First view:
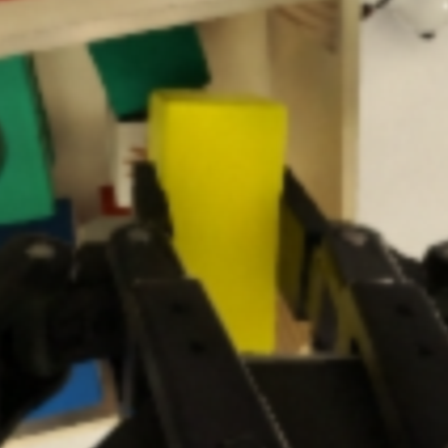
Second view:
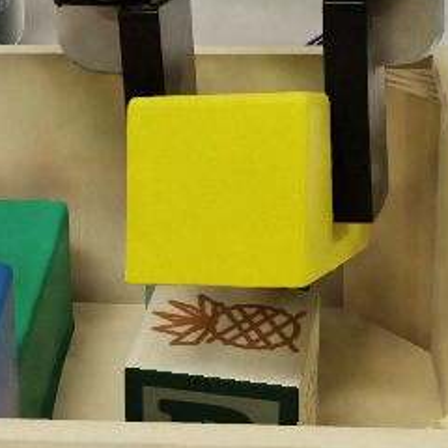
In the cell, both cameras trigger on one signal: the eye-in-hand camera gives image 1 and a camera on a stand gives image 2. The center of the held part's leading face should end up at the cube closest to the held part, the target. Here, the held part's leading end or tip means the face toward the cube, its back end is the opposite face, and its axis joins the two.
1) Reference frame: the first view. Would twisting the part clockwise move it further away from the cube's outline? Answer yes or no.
Yes
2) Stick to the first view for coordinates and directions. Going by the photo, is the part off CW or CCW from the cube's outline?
It's off 3.3° CW.
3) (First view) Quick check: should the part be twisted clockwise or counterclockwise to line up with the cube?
counterclockwise
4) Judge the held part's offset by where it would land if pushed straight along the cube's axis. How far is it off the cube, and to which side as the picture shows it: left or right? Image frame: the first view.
5.0 mm to the right
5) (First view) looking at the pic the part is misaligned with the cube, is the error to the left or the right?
to the right
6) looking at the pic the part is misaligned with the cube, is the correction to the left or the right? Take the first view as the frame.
to the left
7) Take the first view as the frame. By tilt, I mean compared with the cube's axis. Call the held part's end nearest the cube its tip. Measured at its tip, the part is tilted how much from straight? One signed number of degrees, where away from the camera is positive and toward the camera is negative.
+24.1°
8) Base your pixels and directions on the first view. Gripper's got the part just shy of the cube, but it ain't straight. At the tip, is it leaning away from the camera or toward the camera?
Away
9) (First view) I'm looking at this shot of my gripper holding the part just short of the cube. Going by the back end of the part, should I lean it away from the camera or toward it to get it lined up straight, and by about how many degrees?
Away from the camera, 24.1°
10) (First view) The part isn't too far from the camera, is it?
Yes, it is.
